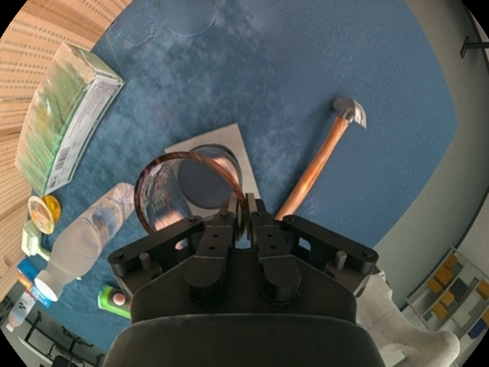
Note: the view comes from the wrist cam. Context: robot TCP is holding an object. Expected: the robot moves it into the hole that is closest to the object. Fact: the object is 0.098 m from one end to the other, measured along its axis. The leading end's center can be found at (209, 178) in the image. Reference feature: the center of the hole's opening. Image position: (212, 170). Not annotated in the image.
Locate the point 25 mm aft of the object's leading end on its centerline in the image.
(204, 184)
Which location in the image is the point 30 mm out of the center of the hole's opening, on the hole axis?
(212, 176)
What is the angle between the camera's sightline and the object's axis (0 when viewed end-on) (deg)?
19
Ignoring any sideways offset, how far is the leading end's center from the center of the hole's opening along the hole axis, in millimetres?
Hard to tell at this size: probably 47 to 78 mm. A closer look would help.
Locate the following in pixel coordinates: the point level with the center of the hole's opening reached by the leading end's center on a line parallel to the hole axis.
(211, 165)
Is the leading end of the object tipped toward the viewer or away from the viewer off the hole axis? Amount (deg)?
1° away
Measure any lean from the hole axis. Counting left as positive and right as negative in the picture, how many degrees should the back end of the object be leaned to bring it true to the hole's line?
-8°
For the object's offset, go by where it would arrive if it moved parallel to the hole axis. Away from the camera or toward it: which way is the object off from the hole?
toward
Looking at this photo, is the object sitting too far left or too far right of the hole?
It's sitting too far left.
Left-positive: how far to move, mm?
-3 mm
